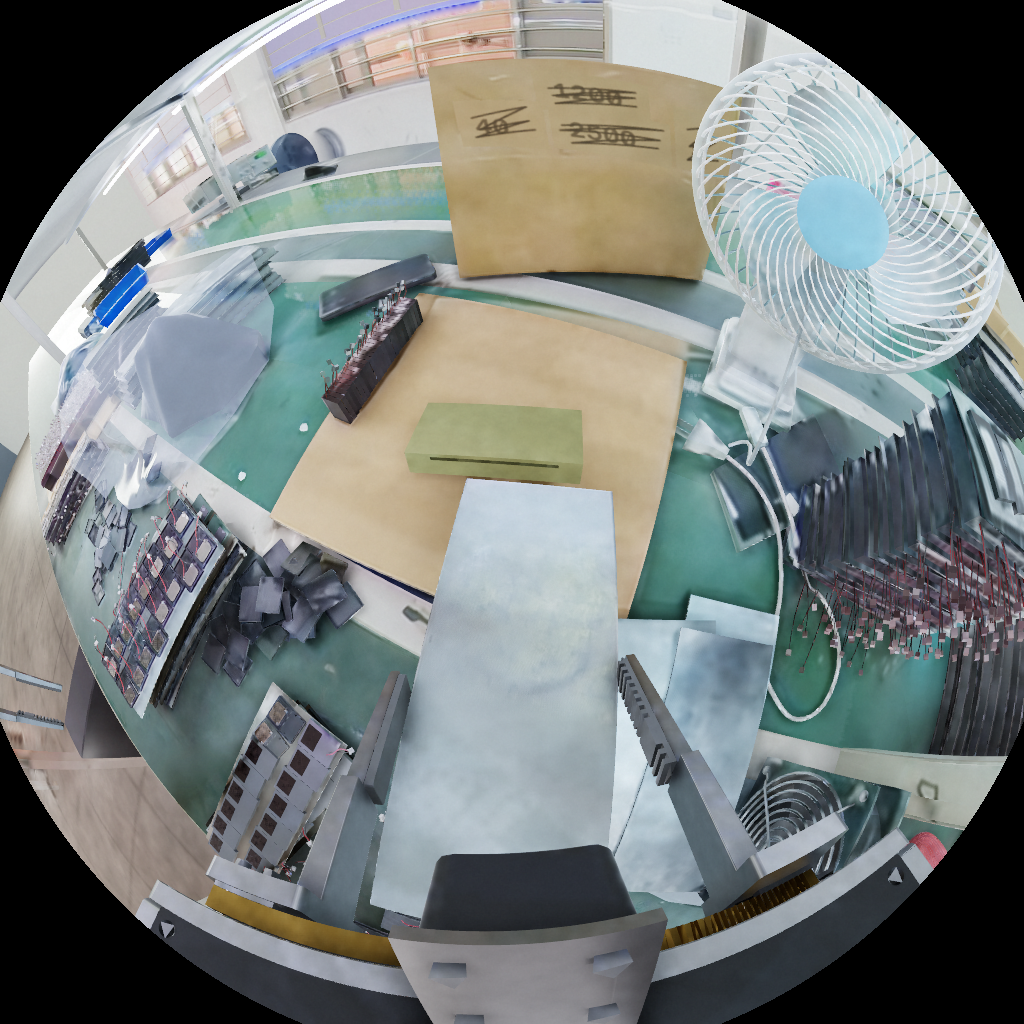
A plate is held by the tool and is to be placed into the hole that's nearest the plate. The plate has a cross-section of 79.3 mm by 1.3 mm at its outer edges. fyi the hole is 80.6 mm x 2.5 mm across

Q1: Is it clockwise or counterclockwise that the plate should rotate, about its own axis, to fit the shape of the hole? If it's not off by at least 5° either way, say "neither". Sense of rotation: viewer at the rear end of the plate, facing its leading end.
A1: neither

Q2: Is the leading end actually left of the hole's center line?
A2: no

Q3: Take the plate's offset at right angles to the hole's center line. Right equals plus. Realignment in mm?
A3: -28.4 mm

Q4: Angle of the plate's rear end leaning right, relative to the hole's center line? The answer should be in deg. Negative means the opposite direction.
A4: -0.4

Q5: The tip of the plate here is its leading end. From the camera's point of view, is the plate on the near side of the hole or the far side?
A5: The near side.

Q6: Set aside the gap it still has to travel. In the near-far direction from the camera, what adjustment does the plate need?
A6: Move it farther from the camera.
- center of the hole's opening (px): [492, 462]
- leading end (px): [539, 485]
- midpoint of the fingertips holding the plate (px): [513, 681]
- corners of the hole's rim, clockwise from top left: [429, 457], [558, 465], [558, 468], [430, 459]
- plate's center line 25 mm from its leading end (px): [535, 521]
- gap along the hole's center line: 27.3 mm
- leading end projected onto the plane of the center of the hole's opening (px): [542, 451]
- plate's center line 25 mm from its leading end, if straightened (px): [535, 521]
